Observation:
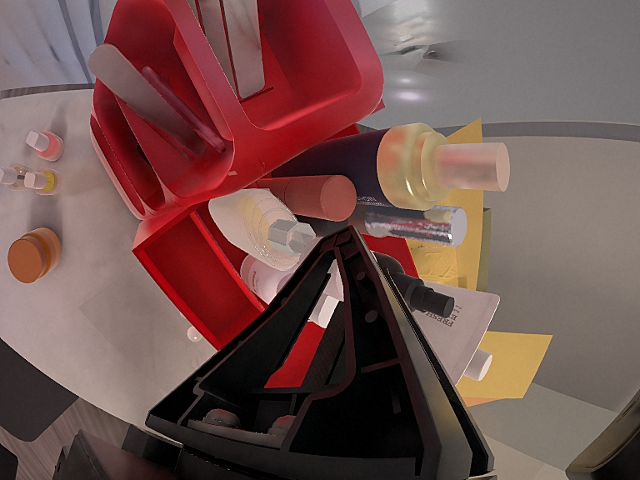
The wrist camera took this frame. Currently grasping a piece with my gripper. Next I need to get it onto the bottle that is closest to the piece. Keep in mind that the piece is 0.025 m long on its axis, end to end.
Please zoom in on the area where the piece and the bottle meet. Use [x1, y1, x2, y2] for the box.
[270, 190, 390, 310]
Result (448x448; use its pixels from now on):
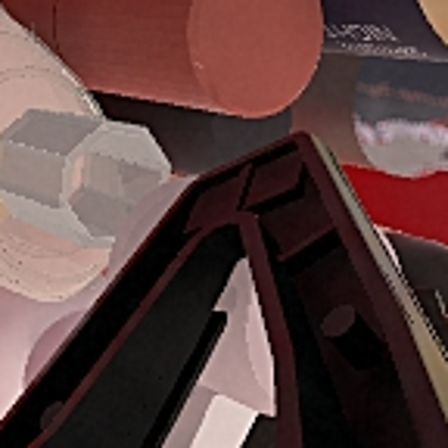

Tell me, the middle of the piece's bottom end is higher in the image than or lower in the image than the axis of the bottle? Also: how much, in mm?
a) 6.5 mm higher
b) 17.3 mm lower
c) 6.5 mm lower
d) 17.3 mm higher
c

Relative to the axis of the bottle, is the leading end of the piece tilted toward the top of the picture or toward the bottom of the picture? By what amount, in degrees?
2° down

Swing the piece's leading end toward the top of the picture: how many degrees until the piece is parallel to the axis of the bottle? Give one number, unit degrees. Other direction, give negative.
2

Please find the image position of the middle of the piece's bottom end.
[190, 271]

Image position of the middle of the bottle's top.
[116, 187]

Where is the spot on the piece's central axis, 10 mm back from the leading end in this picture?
[245, 288]

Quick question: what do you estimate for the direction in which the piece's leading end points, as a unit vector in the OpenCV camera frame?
[-0.55, -0.11, 0.83]

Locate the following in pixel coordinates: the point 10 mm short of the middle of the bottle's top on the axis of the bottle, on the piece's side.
[161, 200]

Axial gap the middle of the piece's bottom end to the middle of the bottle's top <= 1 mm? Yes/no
No

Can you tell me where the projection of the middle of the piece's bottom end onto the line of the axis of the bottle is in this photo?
[206, 213]

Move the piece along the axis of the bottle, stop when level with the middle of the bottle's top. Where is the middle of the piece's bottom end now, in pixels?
[102, 237]
